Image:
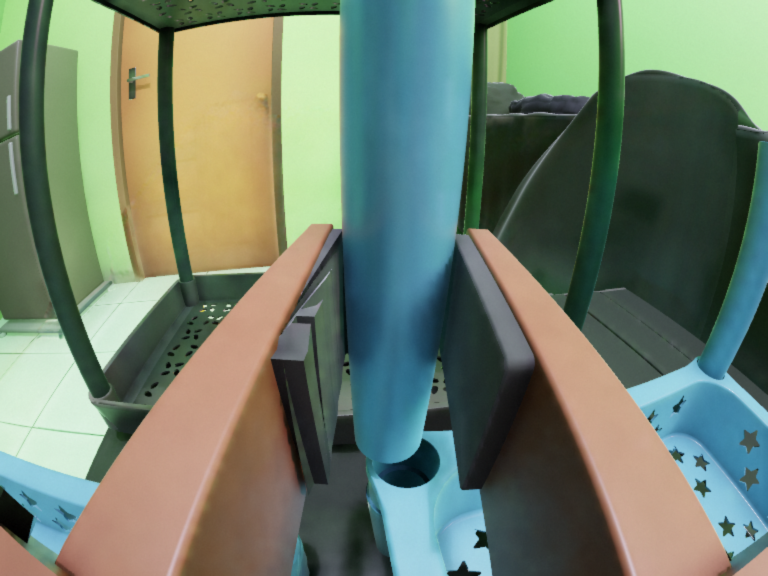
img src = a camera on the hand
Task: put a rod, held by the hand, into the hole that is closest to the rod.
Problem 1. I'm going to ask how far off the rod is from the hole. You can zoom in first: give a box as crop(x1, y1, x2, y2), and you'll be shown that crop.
crop(210, 130, 610, 530)
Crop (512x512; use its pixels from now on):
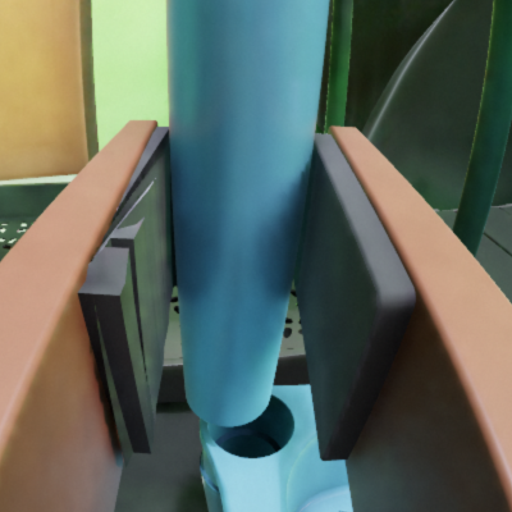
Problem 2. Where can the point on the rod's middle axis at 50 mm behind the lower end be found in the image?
(239, 174)
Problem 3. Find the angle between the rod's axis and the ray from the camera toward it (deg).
36 deg
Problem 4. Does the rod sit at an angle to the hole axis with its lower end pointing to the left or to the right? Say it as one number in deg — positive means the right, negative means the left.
0
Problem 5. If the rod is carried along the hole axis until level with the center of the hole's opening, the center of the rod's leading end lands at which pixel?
(226, 420)
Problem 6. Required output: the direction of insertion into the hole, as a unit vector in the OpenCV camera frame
[-0.02, 0.90, 0.44]
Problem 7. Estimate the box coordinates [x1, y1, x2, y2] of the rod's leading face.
[185, 363, 269, 429]
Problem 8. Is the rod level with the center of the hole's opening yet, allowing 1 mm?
no
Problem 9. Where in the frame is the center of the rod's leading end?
(227, 394)
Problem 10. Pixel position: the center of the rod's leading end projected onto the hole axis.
(254, 395)
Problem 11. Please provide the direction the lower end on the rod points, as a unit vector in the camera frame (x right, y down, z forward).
[-0.03, 0.88, 0.47]
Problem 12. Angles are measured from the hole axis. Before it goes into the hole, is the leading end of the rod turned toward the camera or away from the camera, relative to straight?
away
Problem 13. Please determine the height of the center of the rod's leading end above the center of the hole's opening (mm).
9.7 mm
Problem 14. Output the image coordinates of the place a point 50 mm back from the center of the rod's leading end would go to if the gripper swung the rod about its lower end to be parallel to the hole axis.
(238, 169)
